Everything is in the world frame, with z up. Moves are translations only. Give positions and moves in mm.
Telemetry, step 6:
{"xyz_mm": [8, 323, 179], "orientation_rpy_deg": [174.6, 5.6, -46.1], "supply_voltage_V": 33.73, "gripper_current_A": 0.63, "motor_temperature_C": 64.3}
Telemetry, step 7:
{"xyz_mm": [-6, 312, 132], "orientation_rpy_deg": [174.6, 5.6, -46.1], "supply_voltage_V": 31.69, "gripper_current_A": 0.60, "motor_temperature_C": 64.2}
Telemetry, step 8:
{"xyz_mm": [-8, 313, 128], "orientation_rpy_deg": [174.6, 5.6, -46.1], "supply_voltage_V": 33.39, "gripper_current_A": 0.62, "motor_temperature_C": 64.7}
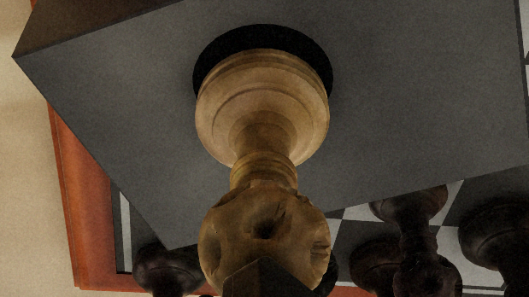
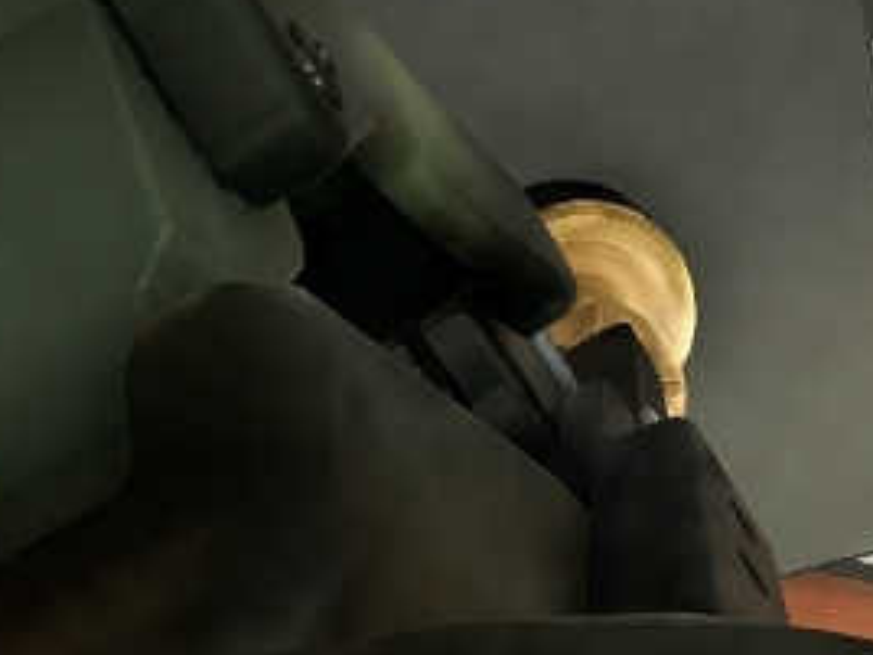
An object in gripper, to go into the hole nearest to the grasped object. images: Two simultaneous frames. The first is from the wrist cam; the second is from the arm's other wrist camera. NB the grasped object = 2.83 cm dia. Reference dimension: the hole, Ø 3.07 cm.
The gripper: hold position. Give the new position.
[-8, 313, 128]
